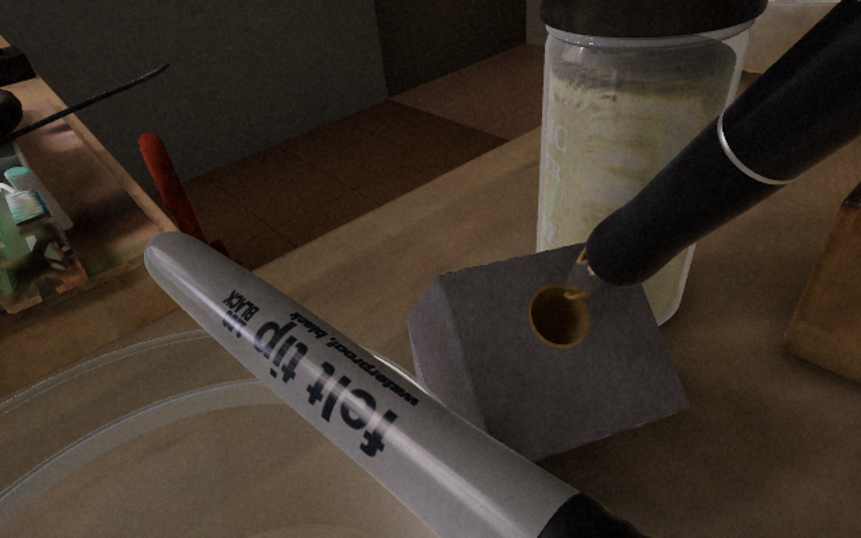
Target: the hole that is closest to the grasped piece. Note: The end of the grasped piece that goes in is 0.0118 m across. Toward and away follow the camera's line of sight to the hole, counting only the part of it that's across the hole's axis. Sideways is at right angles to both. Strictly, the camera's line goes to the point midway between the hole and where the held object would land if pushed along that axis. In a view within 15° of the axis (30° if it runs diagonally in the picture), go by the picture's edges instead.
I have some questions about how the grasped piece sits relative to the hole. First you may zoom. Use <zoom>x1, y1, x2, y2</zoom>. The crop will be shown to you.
<zoom>450, 120, 710, 380</zoom>
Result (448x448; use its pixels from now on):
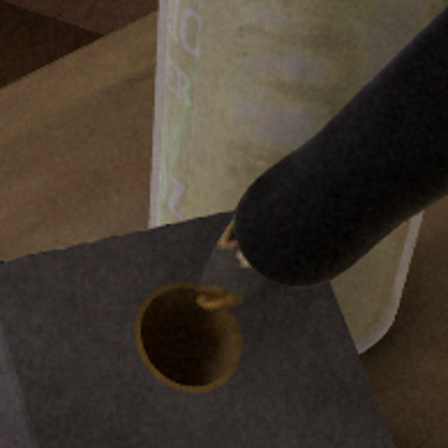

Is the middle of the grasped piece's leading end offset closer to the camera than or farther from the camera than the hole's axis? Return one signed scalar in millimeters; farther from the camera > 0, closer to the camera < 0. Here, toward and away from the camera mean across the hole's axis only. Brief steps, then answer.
Leading end at [205, 298], hole at [188, 336]
Gap along the axis ≈ 8.2 mm
Pushed straight in, it lands at [176, 316]
Its miss has a component of 0.0 px closer to the camera
Scale that way ≈ 7.23 px/mm
Offset = 0.0 / 7.23 = 0.0 mm
=> 0.0

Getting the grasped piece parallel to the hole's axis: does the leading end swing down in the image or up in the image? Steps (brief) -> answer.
Leading end at [205, 298]
30 mm back along its center line: [350, 184]
If it were straight, that would be at [358, 204]
The difference has a component of 21.2 px up in the image
At about 11.72 px/mm, that's 21.2 / 11.72 = 1.8 mm
Its rear end leans asin(1.8 / 30) = 3° that way, so its leading end points down in the image
=> Up

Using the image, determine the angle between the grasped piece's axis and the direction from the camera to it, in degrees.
32°

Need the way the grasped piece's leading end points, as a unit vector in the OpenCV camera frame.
[-0.19, 0.37, 0.91]

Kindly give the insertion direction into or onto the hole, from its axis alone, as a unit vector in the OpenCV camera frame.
[-0.21, 0.31, 0.93]
